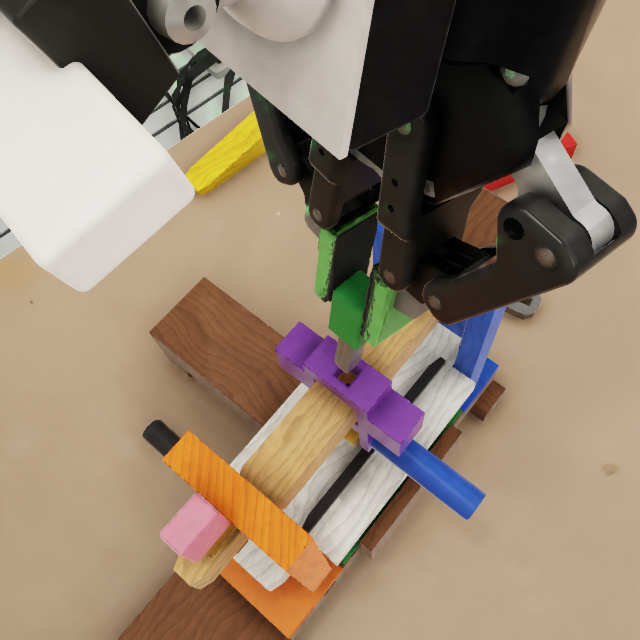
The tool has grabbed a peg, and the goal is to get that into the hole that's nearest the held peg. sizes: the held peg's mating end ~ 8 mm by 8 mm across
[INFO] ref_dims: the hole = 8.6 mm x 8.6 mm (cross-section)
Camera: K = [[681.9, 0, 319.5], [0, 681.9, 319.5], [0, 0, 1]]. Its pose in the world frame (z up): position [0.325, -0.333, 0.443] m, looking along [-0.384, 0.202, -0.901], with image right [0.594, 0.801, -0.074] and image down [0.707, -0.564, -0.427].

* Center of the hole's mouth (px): (346, 372)
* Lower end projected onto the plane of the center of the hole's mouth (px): (346, 374)
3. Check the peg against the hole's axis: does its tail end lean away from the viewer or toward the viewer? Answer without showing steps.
Away
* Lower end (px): (346, 367)
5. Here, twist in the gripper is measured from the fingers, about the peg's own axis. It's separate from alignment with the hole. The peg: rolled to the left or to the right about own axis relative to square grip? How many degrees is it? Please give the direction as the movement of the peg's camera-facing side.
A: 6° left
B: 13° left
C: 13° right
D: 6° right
D
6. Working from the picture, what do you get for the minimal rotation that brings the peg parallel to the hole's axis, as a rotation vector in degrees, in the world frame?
[13, 3, 0]
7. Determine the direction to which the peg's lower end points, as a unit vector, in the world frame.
[0.06, -0.23, -0.97]
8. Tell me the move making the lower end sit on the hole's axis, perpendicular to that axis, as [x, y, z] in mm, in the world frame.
[-0.6, 0.3, 0.0]
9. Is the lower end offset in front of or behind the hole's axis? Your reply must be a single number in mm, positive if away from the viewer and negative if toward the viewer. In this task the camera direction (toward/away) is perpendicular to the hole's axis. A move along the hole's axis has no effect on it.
-1
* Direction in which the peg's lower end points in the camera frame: [-0.08, 0.59, 0.81]
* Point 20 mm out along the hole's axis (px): (344, 355)
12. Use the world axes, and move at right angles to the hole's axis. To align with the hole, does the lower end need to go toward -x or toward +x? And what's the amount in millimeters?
1 mm -x
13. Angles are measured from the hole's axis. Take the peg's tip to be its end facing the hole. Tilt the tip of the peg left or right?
Right
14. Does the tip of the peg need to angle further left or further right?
Further right
